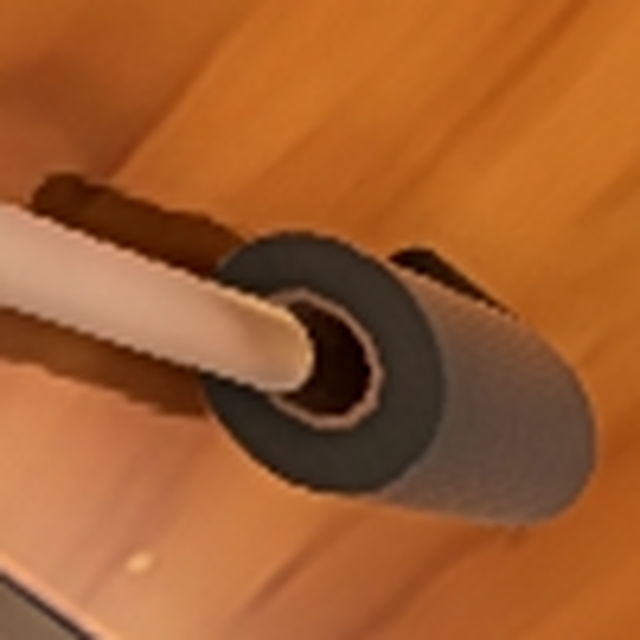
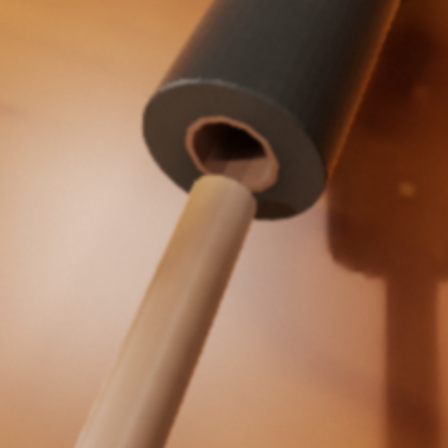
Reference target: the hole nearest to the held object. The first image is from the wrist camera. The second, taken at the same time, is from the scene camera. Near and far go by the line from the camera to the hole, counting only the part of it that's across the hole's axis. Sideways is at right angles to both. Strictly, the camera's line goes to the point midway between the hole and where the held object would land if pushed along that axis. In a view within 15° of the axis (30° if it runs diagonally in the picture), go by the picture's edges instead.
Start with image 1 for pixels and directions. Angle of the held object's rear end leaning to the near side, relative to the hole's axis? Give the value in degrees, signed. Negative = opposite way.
-4
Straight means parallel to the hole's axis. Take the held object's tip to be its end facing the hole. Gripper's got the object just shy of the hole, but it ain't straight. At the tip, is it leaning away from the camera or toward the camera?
Toward
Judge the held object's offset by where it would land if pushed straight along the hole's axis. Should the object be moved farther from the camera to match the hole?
No
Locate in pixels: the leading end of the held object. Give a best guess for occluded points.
(272, 347)
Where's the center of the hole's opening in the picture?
(310, 357)
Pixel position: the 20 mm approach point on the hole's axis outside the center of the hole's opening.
(232, 332)
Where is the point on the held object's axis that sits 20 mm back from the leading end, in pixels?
(178, 316)
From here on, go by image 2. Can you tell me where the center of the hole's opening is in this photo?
(231, 155)
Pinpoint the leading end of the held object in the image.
(226, 194)
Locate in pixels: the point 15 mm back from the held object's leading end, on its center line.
(182, 296)
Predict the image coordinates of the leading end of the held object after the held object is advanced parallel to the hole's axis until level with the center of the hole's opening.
(240, 166)
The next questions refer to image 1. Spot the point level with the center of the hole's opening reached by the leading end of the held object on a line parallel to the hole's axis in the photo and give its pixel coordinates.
(290, 353)
